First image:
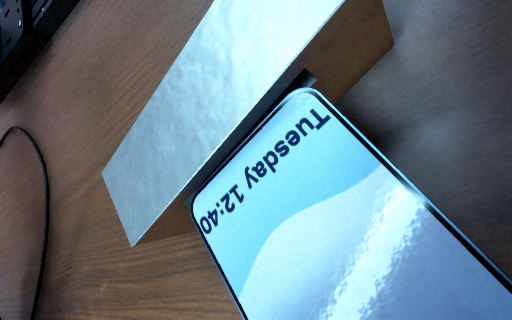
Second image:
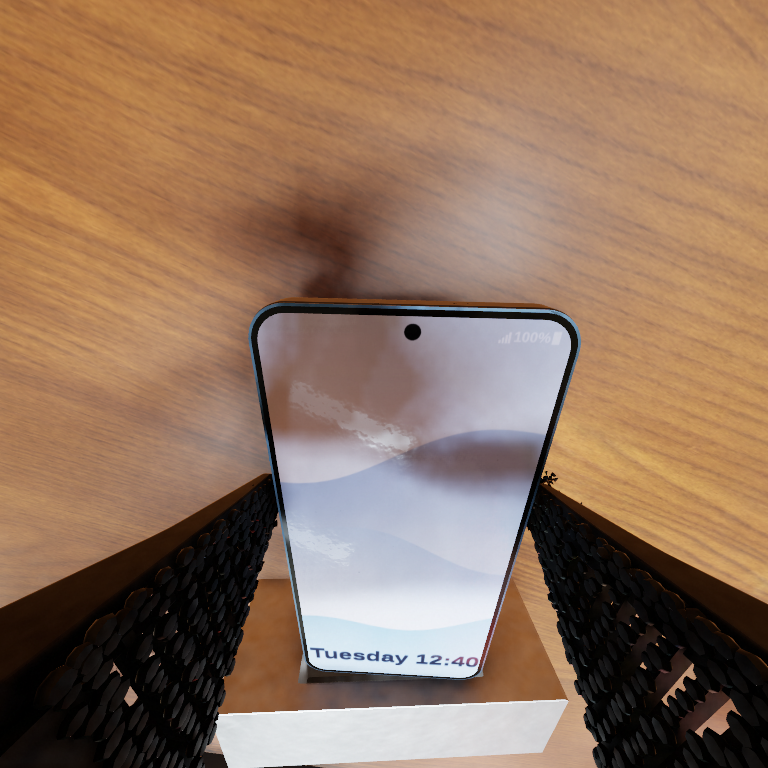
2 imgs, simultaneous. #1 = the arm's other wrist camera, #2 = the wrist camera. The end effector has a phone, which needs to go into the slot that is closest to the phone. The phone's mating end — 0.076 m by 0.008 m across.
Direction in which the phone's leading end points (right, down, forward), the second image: [-0.02, 0.91, 0.41]

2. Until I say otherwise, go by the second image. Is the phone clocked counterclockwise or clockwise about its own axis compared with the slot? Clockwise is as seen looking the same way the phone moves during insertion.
Clockwise

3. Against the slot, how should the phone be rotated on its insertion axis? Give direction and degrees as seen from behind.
Anticlockwise 4.7°
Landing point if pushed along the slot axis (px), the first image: (242, 146)

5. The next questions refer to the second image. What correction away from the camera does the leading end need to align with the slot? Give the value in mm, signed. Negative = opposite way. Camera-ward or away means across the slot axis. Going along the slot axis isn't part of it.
2
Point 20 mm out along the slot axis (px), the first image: (270, 183)
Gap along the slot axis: 1 mm
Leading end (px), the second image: (391, 664)
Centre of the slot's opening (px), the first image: (244, 147)

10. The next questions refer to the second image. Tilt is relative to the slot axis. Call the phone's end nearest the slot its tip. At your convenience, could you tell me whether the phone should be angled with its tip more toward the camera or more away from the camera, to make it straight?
Toward

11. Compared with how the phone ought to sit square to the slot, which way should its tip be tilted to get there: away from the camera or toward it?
Toward it
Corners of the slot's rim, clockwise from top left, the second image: (304, 646), (474, 641), (484, 676), (297, 683)
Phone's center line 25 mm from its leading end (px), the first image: (275, 194)
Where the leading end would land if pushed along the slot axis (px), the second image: (391, 665)
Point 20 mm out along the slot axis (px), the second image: (393, 634)

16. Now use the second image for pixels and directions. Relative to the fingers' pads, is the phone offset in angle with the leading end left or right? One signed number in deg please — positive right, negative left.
-0.5
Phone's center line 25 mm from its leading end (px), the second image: (393, 633)
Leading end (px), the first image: (242, 148)
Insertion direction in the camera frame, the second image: [-0.04, 0.93, 0.37]

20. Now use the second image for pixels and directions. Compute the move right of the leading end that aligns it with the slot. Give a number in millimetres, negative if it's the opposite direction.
0
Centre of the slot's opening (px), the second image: (391, 661)

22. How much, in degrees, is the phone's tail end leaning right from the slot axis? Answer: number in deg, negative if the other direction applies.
-0.6

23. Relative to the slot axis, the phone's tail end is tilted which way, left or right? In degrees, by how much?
0.6 deg left
